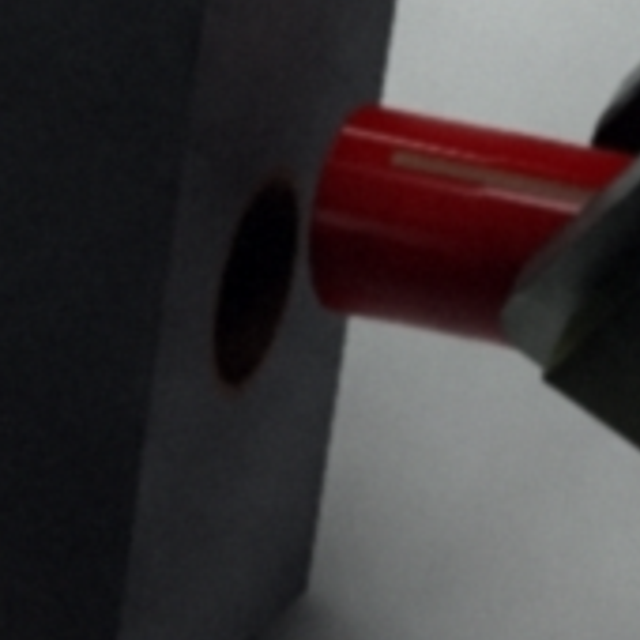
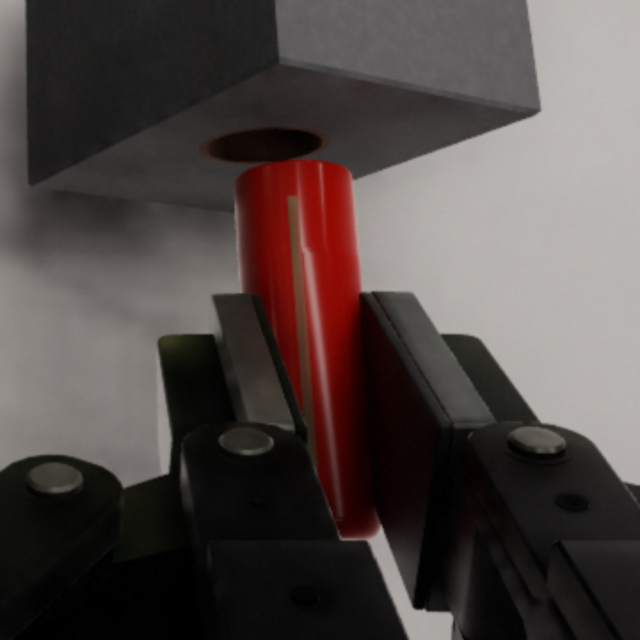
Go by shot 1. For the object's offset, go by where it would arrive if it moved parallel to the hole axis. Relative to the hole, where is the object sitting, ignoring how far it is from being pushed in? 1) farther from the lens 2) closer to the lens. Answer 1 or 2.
2

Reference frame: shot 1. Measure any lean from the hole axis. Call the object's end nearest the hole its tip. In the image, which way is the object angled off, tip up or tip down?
Tip down

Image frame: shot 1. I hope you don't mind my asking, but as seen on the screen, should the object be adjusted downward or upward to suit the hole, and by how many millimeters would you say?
Downward, 7.0 mm

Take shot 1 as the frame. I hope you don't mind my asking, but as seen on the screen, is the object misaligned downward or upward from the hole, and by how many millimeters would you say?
Upward, 7.0 mm

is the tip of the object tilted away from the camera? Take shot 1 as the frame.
yes
